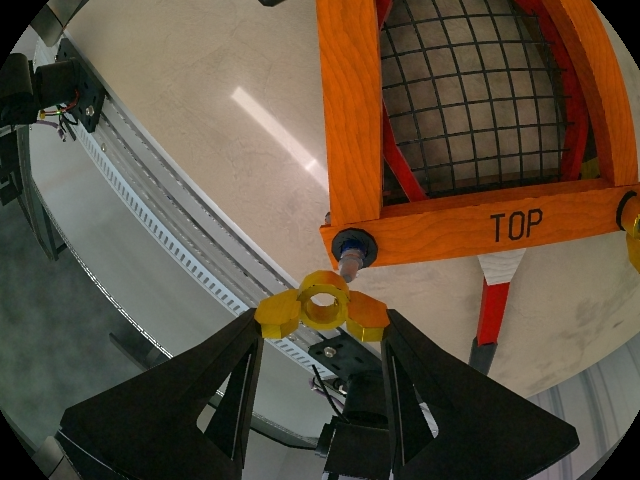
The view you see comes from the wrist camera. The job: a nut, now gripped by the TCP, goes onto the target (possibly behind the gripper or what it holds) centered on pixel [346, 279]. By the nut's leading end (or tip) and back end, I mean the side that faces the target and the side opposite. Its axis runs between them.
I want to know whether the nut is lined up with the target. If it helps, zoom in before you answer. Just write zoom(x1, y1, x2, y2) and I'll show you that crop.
zoom(280, 260, 380, 360)
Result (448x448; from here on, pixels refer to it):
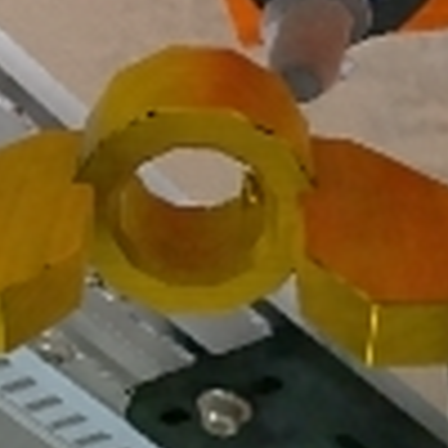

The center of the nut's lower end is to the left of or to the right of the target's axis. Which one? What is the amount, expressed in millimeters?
7.9 mm left

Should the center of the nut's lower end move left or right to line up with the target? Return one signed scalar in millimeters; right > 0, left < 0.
+7.9

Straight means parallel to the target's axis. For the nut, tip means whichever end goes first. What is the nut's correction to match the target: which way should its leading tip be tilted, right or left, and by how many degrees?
Right, 9 degrees

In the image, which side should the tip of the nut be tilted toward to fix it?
Right

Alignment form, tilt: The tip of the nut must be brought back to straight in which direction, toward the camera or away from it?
The tip must be brought back 18° toward the camera.

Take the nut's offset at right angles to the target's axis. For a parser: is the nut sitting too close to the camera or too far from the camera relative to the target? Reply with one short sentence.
It is too far from the camera.

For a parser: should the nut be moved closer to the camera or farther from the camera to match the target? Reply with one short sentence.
It should be moved closer to the camera.

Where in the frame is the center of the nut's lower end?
[197, 144]

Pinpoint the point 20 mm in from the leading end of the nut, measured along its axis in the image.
[191, 255]

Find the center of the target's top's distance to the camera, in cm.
11.9 cm

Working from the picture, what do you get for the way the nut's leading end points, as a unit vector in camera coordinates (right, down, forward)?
[0.04, -0.28, 0.96]

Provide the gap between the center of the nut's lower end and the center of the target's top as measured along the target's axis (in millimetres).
10.5

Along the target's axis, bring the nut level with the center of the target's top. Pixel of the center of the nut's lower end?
[221, 78]

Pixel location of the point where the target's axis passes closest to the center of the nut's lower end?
[278, 153]

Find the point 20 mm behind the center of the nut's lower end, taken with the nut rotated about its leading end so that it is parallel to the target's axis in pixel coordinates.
[139, 295]
